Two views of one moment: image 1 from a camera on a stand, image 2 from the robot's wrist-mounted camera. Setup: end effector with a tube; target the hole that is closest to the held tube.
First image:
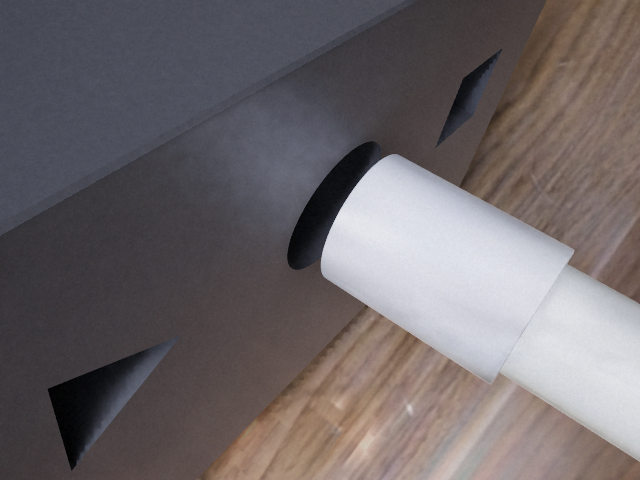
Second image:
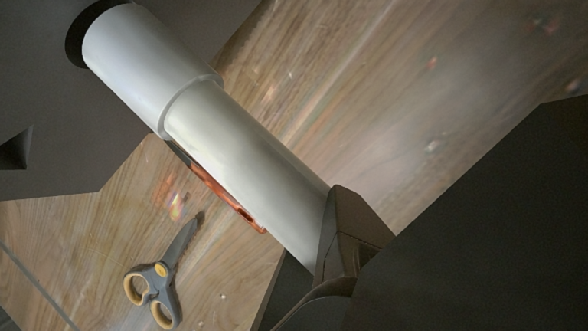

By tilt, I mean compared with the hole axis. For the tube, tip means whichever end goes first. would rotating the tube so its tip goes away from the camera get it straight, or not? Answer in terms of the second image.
no

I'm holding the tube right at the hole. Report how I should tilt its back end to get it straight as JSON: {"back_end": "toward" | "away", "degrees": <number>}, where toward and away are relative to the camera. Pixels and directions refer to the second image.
{"back_end": "away", "degrees": 3.6}
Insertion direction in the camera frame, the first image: [-0.78, -0.55, 0.31]
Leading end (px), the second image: (120, 40)

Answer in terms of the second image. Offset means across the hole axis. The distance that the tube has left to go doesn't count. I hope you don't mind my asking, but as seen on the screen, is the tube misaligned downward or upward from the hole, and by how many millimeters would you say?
Upward, 2.5 mm

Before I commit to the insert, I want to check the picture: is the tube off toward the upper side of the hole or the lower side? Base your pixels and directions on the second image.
It's off toward the upper side in the picture.
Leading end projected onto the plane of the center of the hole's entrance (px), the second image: (110, 30)
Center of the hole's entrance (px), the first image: (336, 207)
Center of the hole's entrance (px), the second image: (105, 34)
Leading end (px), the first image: (362, 217)
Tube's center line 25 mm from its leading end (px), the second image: (160, 77)
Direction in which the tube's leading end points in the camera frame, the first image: [-0.80, -0.50, 0.34]
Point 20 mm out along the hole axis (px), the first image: (405, 254)
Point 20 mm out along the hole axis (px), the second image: (138, 66)
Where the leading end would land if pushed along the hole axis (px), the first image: (342, 203)
